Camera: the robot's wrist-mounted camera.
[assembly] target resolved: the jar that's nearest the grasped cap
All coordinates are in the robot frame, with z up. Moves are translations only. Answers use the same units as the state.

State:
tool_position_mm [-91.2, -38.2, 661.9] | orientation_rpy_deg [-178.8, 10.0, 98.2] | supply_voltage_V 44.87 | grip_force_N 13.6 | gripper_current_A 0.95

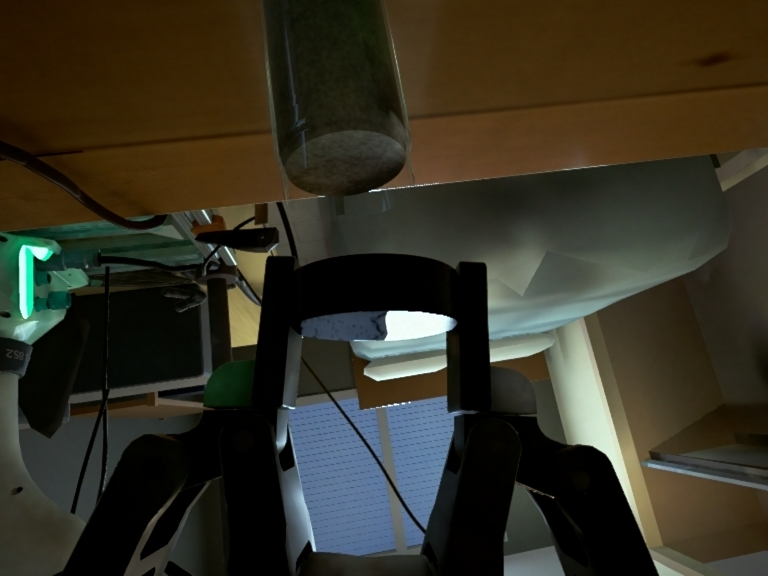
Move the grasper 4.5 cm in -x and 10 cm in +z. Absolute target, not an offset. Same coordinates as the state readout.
[-136.2, -38.2, 761.9]
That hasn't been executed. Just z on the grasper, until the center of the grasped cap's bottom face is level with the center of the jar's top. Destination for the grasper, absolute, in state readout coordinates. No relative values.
[-91.2, -38.2, 623.2]
